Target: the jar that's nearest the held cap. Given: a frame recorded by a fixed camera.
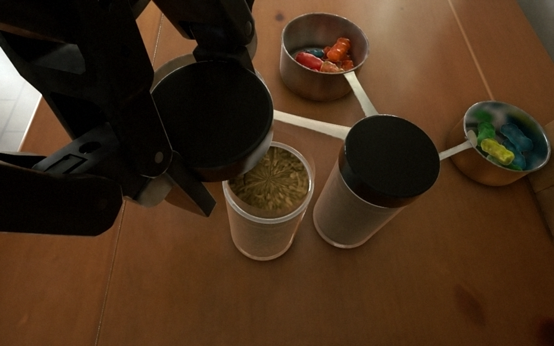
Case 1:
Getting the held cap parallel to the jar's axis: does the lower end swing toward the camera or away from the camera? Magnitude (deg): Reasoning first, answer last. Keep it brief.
If it were straight, the held cap would be seen about 36° from end-on
It's seen about 33° from end-on
Its top leans 36 - 33 = 3° toward the camera, so its lower end points away from the camera
Answer: 3 degrees toward
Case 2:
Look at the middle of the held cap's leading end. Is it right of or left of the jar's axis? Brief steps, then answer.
Lower end at (214, 128), jar at (269, 178)
Gap along the axis ≈ 31.9 mm
Pushed straight on, it lands at (221, 168)
Its miss has a component of 47.3 px left
Scale that way ≈ 2.15 px/mm
Offset = 47.3 / 2.15 = 22.0 mm
Answer: Left
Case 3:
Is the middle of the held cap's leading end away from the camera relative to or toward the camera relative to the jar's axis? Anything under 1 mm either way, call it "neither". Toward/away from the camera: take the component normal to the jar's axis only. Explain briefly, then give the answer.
Lower end at (214, 128), jar at (269, 178)
Gap along the axis ≈ 31.9 mm
Pushed straight on, it lands at (221, 168)
Its miss has a component of 11.1 px away from the camera
Scale that way ≈ 1.89 px/mm
Offset = 11.1 / 1.89 = 5.9 mm
Answer: Away
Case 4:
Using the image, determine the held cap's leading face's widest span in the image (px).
119
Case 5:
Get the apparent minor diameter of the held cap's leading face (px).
100
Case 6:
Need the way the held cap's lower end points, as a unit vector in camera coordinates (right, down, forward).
[-0.03, 0.41, 0.91]
